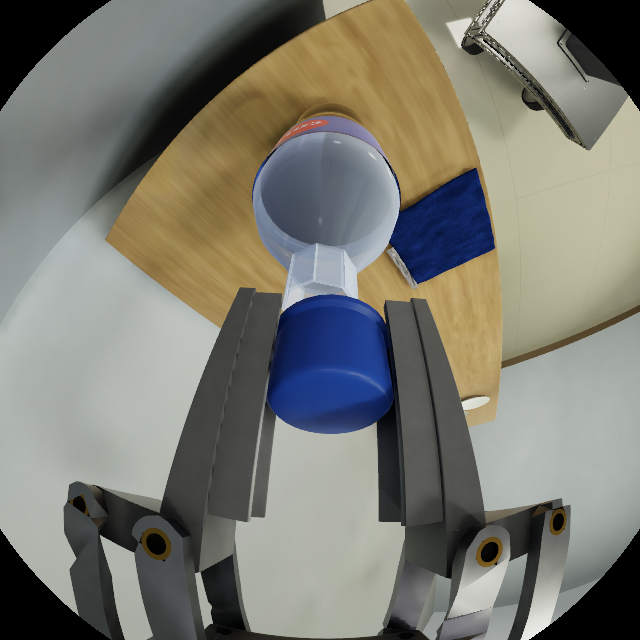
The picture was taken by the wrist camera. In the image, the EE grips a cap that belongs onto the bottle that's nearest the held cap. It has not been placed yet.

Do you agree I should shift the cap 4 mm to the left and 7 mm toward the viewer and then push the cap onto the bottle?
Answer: Not yet. That move goes the wrong way. Swing the cap's rear end 12 degrees away from the viewer, pivoting on its leading end. Shift the cap 4 mm to the left and 7 mm away from the viewer. Then slide it straight on.
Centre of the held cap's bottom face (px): (330, 341)
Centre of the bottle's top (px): (318, 306)
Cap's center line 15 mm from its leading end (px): (329, 383)
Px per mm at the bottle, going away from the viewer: 1.8
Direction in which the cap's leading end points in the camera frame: [0.04, -0.65, 0.76]
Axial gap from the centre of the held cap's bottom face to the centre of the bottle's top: 19 mm
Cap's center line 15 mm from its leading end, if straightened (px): (329, 389)
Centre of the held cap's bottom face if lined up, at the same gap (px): (315, 352)
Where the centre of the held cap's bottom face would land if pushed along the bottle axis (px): (332, 294)
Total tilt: 12 degrees
